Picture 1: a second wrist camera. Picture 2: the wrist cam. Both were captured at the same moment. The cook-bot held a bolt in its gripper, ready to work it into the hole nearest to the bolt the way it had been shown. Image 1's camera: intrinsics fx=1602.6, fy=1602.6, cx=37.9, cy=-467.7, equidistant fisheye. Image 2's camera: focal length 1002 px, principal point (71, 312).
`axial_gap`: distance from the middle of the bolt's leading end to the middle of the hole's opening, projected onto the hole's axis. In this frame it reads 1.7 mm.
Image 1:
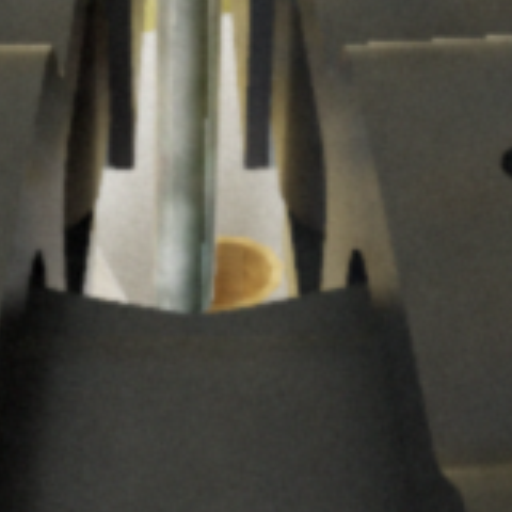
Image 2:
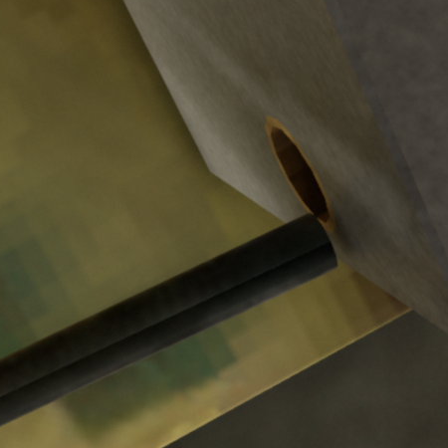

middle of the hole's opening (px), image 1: (219, 273)
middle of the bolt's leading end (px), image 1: (183, 299)
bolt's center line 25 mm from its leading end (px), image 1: (187, 75)
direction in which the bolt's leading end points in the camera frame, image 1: [0.02, 0.99, 0.16]
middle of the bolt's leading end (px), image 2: (322, 240)
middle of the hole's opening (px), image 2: (299, 174)
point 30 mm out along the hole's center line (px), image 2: (25, 331)
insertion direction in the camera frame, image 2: [0.87, -0.50, -0.05]
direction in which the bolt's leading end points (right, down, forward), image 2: [0.90, -0.43, -0.04]
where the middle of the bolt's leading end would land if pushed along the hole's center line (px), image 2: (338, 231)
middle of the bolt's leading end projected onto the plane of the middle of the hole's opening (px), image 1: (184, 312)
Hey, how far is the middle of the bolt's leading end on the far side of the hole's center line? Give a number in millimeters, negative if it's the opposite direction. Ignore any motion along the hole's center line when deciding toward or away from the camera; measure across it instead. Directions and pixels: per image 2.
-2
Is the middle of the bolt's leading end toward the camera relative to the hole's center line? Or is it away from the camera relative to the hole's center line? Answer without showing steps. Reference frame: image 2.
toward
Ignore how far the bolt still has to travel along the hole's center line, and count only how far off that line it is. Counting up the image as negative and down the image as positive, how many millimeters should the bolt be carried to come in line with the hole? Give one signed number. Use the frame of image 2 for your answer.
-6 mm
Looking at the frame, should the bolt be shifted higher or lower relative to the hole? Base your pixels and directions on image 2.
Higher
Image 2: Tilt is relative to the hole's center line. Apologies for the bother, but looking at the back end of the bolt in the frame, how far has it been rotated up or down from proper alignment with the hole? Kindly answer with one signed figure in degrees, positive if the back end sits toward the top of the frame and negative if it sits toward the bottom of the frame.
+4°
